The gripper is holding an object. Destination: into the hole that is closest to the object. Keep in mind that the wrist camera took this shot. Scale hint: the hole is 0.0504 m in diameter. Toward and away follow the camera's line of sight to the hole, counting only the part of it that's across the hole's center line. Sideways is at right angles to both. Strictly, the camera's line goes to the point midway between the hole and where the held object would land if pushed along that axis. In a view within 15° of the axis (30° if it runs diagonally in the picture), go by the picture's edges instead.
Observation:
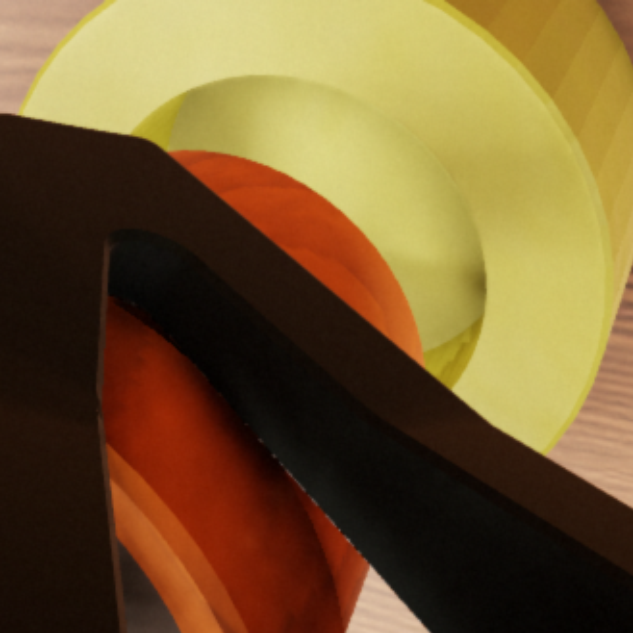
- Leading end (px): (219, 351)
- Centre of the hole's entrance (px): (279, 274)
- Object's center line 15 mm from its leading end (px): (156, 417)
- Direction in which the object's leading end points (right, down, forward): [0.47, -0.44, 0.76]
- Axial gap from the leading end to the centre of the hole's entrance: 30.0 mm
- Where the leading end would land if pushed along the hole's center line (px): (308, 236)
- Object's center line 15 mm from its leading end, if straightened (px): (164, 423)
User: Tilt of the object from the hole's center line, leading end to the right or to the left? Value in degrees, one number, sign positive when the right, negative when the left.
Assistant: 4
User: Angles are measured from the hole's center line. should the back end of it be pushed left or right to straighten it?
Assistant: right
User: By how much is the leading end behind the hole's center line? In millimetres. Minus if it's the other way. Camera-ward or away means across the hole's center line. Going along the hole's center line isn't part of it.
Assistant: -6.6
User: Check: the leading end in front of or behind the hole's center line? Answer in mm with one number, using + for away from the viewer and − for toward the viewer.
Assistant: -6.6
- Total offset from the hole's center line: 6.6 mm
